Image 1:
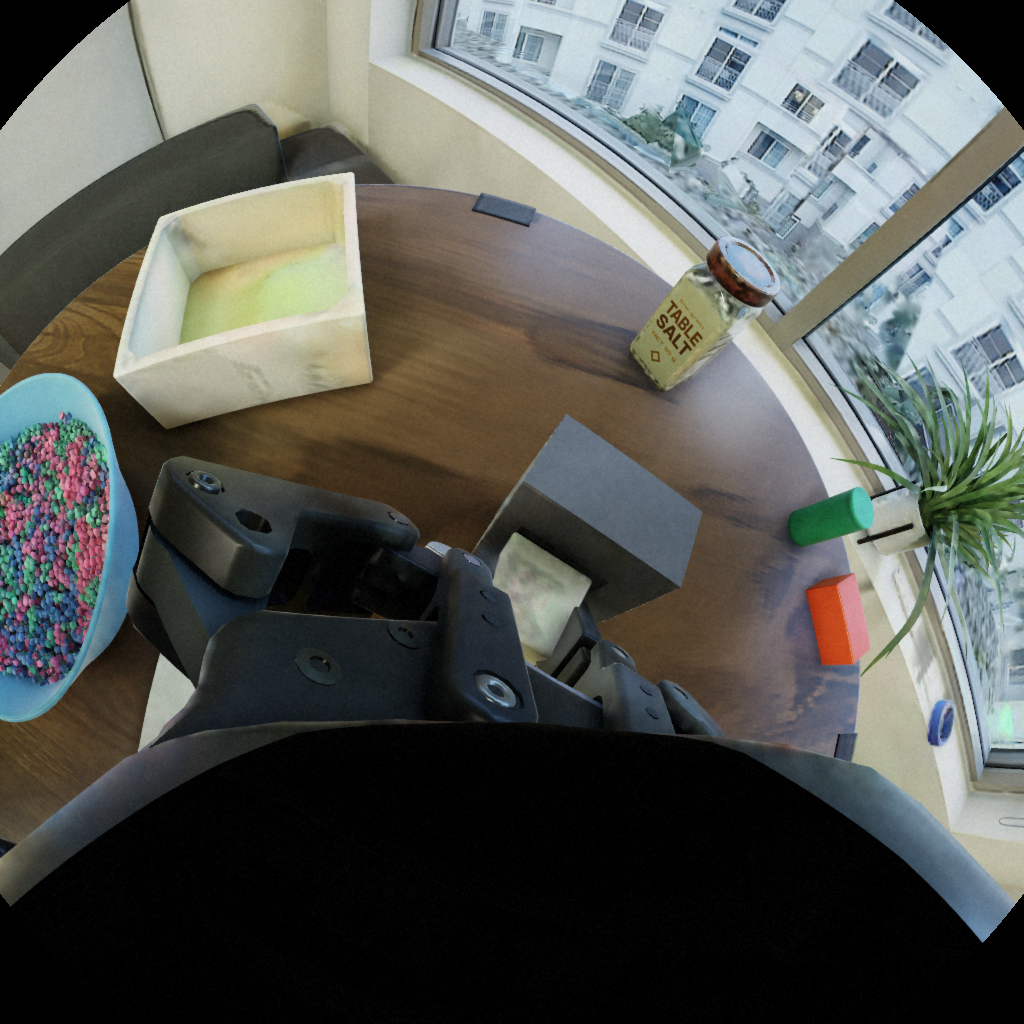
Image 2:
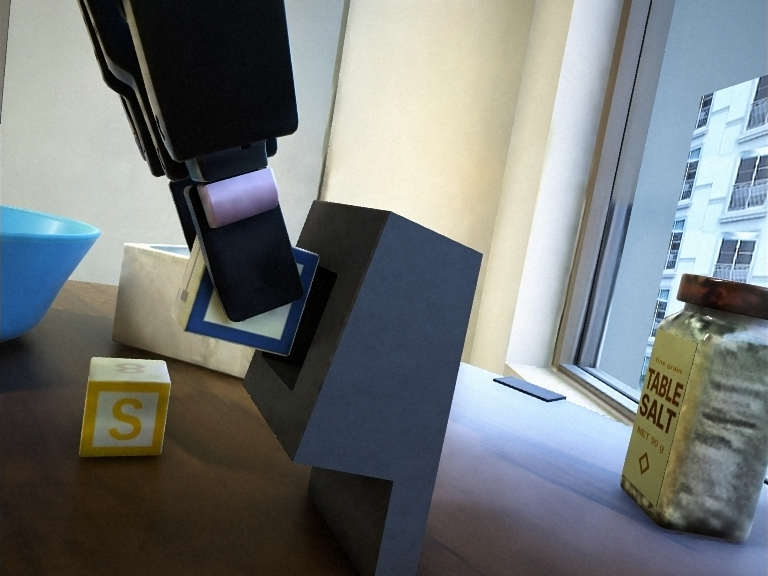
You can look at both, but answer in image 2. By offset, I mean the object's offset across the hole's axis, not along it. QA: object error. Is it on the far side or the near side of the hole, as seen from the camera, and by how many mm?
Far side, 2.0 mm
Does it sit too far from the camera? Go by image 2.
Yes.
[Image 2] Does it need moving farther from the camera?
No.
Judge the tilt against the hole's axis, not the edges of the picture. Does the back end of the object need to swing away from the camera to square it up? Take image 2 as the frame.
No
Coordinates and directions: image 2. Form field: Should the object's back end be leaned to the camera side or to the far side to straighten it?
The back end should be leaned 2° to the camera side.
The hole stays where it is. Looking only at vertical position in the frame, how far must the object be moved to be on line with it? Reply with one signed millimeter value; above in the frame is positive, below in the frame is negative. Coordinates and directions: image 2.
-4.8 mm
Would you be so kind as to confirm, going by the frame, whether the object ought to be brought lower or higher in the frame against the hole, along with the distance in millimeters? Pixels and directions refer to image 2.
Lower, 4.8 mm
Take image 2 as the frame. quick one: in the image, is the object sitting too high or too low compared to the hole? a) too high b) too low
a
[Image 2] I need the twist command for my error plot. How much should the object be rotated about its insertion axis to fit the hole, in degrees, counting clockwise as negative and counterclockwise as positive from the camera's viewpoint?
-5°
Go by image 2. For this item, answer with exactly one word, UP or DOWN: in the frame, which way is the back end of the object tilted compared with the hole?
DOWN
